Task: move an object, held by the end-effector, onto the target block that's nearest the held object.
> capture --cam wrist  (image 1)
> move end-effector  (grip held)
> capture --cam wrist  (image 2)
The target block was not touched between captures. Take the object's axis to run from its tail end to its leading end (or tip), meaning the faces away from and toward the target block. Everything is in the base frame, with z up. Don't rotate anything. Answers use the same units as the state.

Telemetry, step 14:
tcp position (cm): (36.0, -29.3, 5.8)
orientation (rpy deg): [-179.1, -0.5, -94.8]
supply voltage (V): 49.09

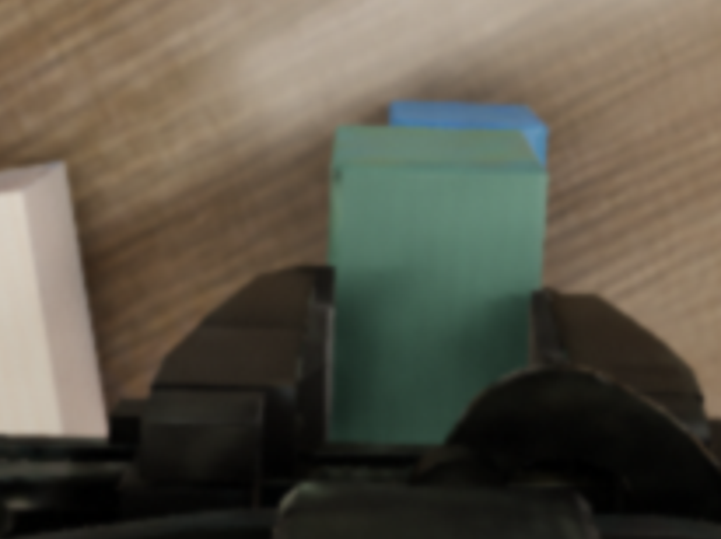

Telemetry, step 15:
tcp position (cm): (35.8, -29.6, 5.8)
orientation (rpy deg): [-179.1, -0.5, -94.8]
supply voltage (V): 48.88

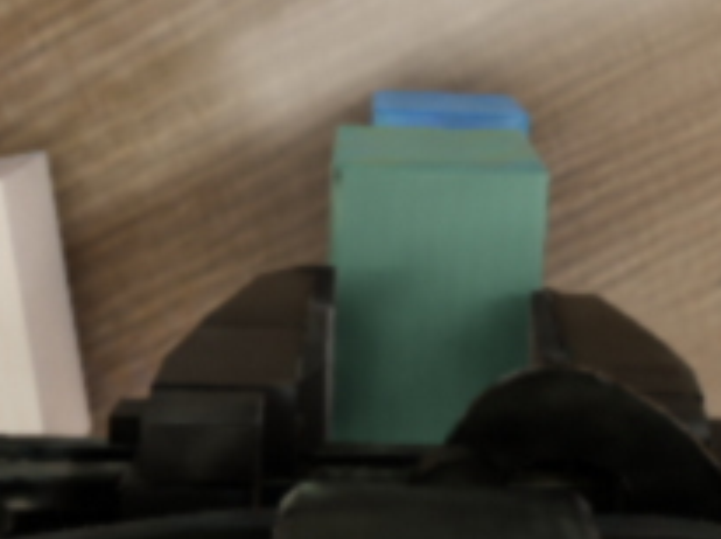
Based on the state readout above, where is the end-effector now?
(35.8, -29.6, 5.8)
